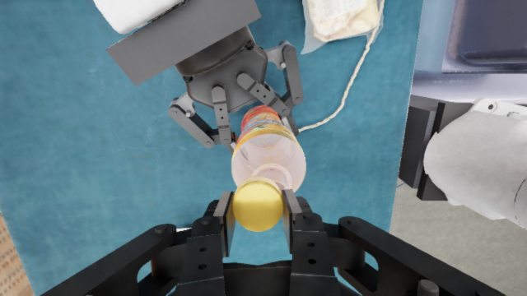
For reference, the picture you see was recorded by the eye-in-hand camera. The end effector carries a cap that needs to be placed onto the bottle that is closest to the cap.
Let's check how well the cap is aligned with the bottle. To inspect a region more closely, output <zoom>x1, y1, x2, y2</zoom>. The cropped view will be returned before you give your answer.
<zoom>200, 140, 320, 260</zoom>
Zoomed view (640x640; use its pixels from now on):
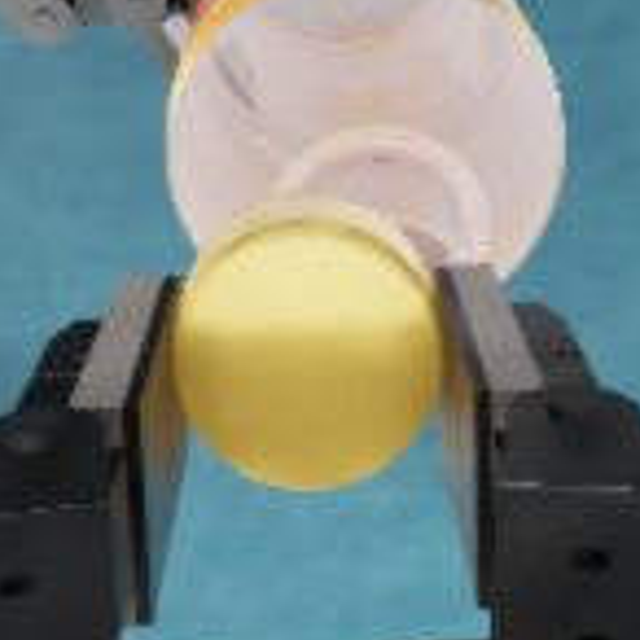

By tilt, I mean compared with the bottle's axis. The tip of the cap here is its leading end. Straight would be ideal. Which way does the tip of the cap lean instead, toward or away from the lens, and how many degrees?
Away from the lens, 16°

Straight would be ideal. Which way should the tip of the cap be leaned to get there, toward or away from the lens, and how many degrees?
Toward the lens, 16°

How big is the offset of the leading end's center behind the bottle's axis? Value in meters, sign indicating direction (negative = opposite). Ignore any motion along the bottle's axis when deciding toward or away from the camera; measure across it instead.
-0.0028

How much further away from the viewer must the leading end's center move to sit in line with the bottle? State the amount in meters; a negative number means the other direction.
+0.0028
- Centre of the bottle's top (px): (384, 301)
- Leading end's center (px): (308, 314)
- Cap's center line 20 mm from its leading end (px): (309, 358)
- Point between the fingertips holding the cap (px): (310, 370)
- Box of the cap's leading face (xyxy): [184, 191, 431, 437]
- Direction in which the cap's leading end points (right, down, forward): [-0.03, -0.03, 1.00]
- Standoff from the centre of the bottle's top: 0.0073 m
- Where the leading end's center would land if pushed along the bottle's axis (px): (308, 285)
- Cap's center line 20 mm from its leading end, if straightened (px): (307, 407)
